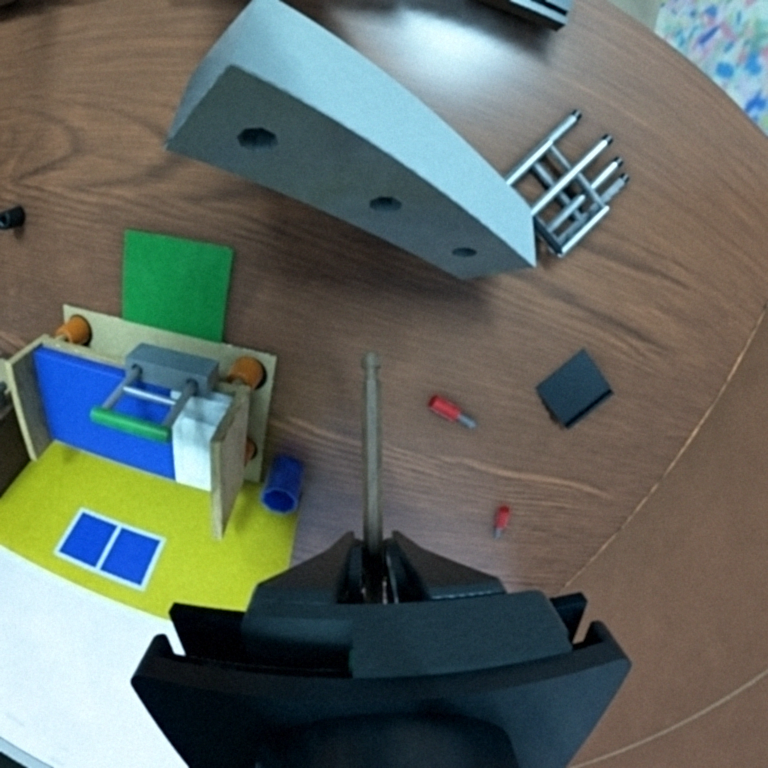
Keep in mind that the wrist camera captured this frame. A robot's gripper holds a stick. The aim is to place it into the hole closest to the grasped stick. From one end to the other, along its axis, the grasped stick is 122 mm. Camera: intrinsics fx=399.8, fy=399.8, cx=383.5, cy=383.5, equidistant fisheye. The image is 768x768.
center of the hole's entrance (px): (385, 204)
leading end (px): (371, 352)
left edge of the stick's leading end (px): (362, 352)
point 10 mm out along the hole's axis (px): (384, 224)
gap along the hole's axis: 66.1 mm
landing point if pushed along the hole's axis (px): (378, 204)

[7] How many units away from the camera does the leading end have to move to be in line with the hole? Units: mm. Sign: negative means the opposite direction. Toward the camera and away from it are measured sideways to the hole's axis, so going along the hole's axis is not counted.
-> -0.4

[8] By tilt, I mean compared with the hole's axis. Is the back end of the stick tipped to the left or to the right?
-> right

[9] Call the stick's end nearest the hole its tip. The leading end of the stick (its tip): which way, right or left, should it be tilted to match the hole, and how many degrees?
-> Right, 3.1°

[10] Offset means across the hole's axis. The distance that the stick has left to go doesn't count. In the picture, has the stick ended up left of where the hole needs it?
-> Yes

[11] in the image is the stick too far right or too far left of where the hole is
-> too far left
